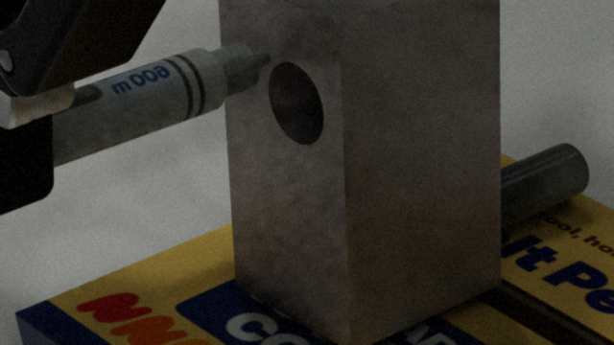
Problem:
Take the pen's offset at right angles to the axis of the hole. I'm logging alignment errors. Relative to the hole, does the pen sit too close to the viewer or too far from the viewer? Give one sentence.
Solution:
It sits too far from the viewer.

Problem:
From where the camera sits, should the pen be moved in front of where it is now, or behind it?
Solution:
in front

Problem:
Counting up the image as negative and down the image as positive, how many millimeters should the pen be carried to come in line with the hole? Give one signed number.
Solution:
+13 mm

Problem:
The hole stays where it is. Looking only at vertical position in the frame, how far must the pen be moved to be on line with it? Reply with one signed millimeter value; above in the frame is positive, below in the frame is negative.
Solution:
-13 mm

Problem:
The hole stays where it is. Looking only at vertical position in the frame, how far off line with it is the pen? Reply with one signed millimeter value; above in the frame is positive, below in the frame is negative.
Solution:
+13 mm

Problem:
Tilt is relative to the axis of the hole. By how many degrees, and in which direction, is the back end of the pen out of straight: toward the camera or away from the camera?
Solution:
2°, toward the camera

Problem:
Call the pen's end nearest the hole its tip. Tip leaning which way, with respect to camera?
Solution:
Away from the camera.
